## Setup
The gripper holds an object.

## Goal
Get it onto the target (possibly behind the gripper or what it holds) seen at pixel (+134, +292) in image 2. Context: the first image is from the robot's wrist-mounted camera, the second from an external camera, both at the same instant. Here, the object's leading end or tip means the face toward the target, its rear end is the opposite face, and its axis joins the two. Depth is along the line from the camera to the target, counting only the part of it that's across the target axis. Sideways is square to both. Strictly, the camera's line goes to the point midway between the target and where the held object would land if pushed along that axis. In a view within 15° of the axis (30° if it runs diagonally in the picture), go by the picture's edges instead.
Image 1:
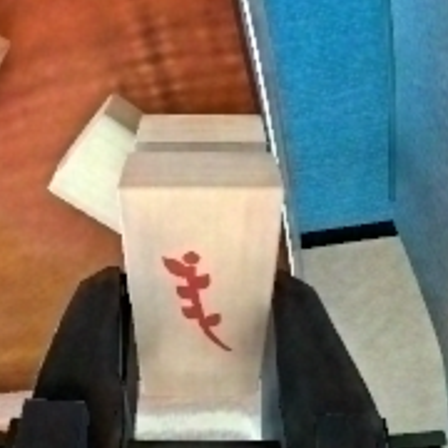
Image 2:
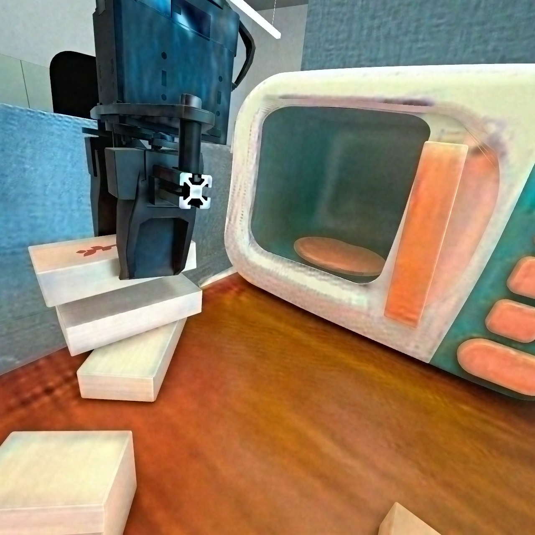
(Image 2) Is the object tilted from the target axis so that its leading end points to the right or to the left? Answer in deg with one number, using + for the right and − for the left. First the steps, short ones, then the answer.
Leading end at (124, 272)
10 mm back along its center line: (120, 252)
If it were straight, that would be at (122, 252)
The difference has a component of 1.8 px to the left
At about 2.49 px/mm, that's 1.8 / 2.49 = 0.7 mm
Its rear end leans asin(0.7 / 10) = 4° that way, so its leading end points to the right
So: +4
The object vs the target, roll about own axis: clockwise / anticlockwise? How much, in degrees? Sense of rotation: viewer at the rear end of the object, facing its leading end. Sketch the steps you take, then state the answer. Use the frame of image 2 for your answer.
Across its leading end, its midline runs from (42, 291) to (183, 258)
Matched to the target, that would run from (42, 291) to (183, 258)
So it's rolled about 0°
So: 0 deg
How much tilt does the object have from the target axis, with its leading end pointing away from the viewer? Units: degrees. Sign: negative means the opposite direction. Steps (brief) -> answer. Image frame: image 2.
If it were straight, the object would be seen about 64° from end-on
It's seen about 64° from end-on
Its rear end leans 64 - 64 = 0°
So: 0
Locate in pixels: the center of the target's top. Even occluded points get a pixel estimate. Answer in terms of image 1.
(201, 247)
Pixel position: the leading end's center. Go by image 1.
(200, 269)
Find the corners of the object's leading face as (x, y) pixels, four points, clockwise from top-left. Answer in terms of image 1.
(126, 151), (275, 152), (253, 354), (147, 353)
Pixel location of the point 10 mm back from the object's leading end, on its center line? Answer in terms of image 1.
(200, 298)
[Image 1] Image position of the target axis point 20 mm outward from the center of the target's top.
(199, 305)
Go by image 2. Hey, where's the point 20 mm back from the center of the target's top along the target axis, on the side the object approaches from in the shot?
(132, 255)
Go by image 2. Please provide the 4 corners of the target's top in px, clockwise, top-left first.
(51, 293), (177, 269), (203, 290), (64, 328)
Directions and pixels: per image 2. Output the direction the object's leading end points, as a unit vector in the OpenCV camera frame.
[-0.09, 0.90, 0.43]
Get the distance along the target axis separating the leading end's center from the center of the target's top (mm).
12.1
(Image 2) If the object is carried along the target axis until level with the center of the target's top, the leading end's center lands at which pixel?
(125, 294)
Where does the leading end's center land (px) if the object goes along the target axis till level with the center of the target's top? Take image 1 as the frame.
(201, 235)
